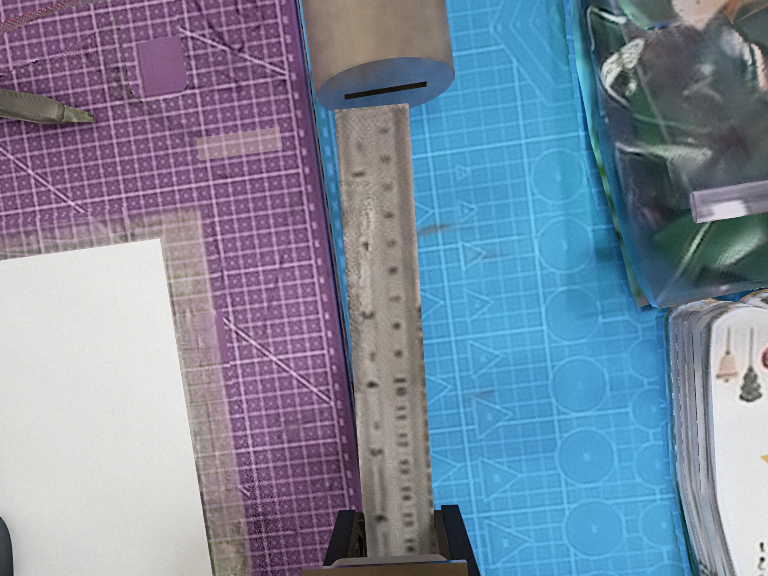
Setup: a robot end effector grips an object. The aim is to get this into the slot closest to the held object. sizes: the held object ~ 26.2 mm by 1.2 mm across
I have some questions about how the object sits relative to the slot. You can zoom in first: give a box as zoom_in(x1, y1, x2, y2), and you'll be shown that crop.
zoom_in(160, 10, 540, 390)
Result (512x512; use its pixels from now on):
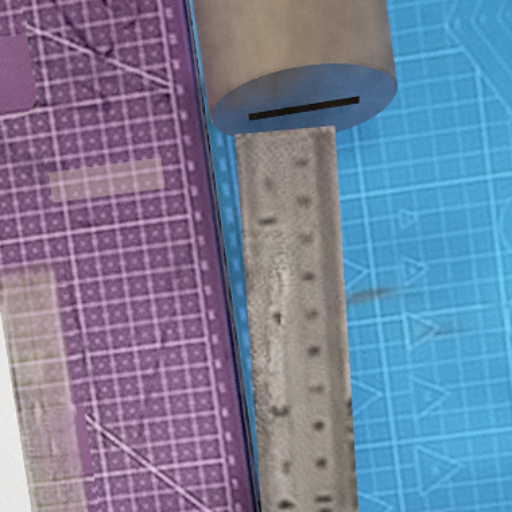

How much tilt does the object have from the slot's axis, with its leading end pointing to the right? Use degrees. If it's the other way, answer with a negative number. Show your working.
Leading end at (284, 130)
50 mm back along its center line: (297, 322)
If it were straight, that would be at (311, 320)
The difference has a component of 14.1 px to the left
At about 3.76 px/mm, that's 14.1 / 3.76 = 3.8 mm
Its back end leans asin(3.8 / 50) = 4° that way, so its leading end points to the right
Answer: 4

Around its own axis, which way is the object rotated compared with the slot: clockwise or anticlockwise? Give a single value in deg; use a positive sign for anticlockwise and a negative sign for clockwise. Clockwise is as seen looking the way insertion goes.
1

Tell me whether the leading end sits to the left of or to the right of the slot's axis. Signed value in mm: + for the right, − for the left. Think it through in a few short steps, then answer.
Leading end at (284, 130), slot at (303, 108)
Gap along the axis ≈ 5.6 mm
Pushed straight in, it lands at (281, 109)
Its miss has a component of 21.7 px to the left
Scale that way ≈ 3.81 px/mm
Offset = 21.7 / 3.81 = 5.7 mm
Answer: -5.7
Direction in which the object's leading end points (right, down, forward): [-0.07, -1.00, -0.05]
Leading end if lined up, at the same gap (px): (306, 129)
